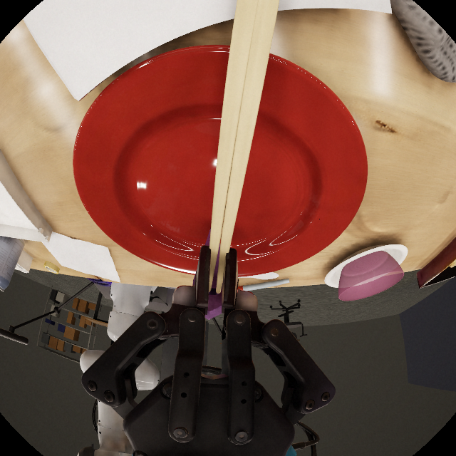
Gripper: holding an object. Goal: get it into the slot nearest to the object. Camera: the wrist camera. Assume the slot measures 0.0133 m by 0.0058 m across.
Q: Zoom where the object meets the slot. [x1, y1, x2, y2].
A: [170, 240, 270, 340]
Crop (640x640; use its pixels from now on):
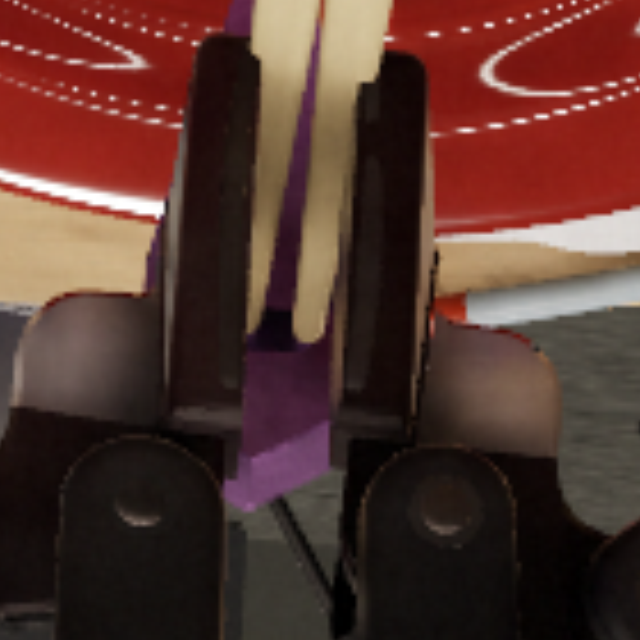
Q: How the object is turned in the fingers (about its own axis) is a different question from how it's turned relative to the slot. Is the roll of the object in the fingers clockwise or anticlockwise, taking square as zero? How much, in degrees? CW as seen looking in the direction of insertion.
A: 5° clockwise
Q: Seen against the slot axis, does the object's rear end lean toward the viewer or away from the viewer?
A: away
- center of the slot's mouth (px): (258, 328)
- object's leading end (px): (276, 323)
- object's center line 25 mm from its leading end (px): (292, 213)
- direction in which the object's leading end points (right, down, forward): [-0.12, 0.72, 0.68]
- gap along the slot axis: 4.2 mm
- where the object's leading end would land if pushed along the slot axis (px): (275, 334)
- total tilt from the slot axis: 10°
